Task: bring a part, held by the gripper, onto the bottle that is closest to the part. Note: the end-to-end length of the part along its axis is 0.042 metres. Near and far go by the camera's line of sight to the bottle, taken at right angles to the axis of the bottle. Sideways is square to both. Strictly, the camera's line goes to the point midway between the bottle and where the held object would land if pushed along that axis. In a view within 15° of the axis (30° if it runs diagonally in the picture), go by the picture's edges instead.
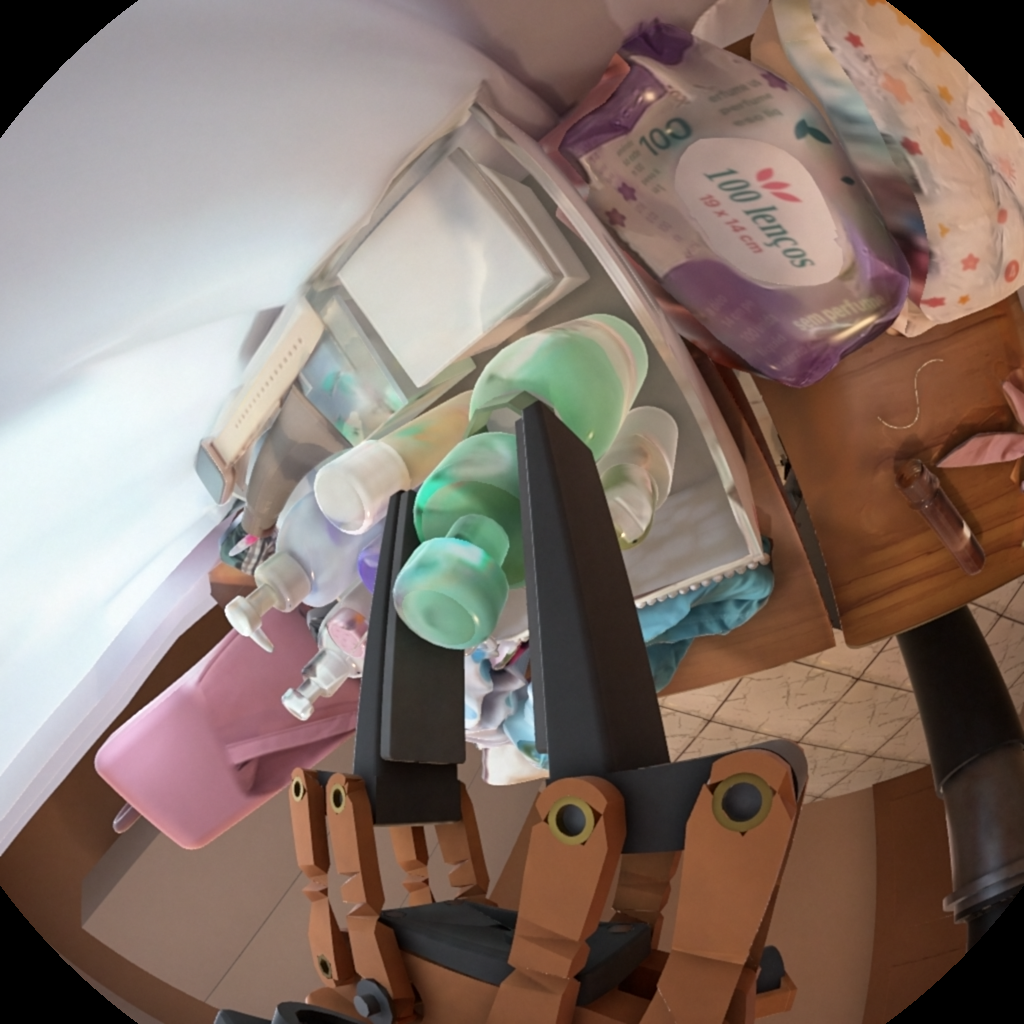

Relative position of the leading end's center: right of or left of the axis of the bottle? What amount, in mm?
Right, 9 mm
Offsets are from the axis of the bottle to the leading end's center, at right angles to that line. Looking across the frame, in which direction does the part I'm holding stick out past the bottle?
To the right.
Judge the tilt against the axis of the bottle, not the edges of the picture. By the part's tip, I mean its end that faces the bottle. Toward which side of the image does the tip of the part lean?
Left
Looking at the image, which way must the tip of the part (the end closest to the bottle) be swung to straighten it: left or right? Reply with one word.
right
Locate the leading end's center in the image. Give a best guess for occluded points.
[503, 494]
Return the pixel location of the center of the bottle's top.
[504, 446]
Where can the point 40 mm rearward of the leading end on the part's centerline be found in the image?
[442, 610]
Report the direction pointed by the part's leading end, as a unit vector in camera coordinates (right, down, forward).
[0.26, -0.54, 0.80]
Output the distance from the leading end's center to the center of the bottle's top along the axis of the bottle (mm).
25 mm
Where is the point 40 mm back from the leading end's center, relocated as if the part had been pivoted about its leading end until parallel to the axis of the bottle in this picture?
[415, 596]
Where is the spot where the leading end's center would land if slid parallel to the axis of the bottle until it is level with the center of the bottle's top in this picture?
[537, 456]
